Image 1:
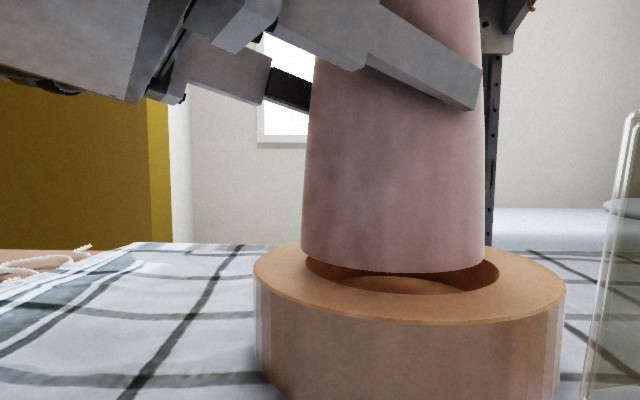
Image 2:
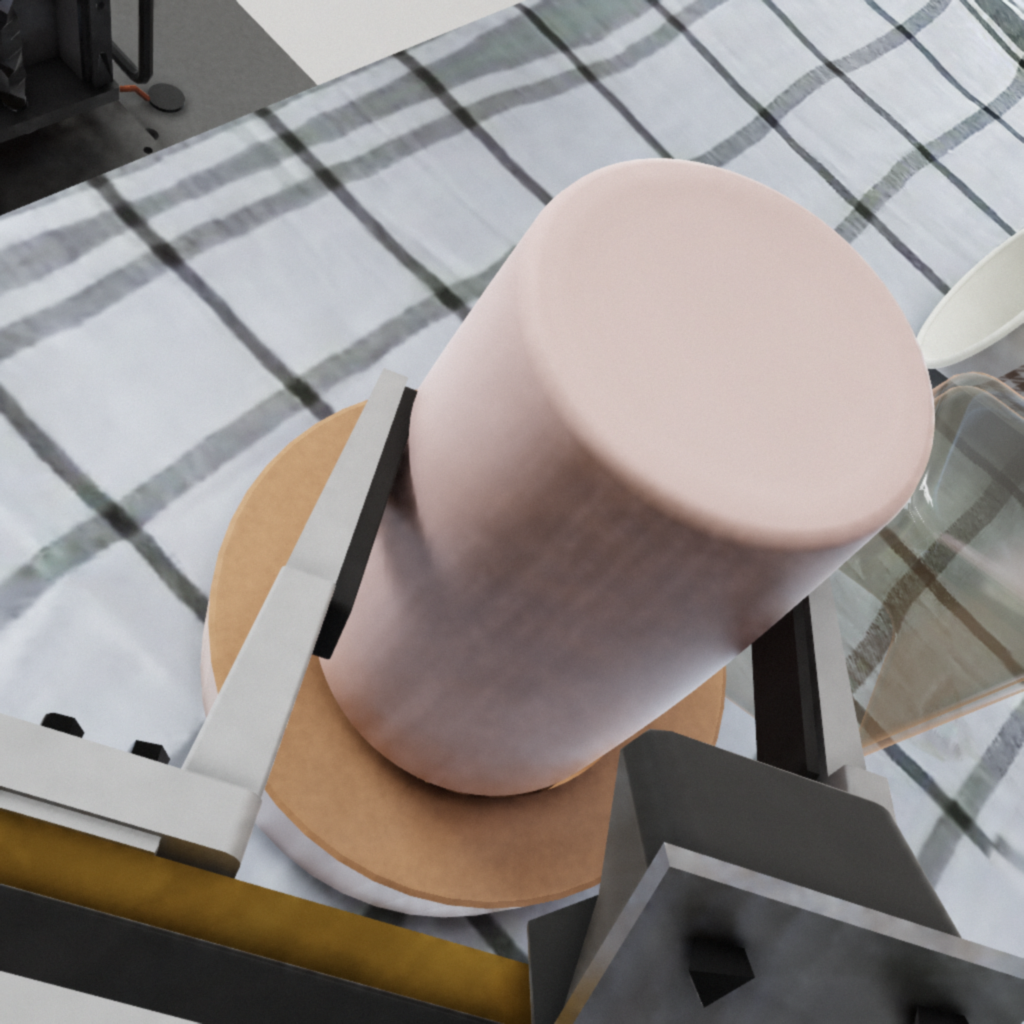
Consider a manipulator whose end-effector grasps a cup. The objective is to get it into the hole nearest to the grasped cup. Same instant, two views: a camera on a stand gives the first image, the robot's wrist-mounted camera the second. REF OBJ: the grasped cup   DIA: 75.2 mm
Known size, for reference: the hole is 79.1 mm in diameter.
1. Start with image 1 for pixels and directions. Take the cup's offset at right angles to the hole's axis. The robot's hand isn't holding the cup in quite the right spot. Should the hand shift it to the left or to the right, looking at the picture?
It should shift it to the right.
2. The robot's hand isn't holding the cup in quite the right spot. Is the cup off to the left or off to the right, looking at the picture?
It's off to the left.
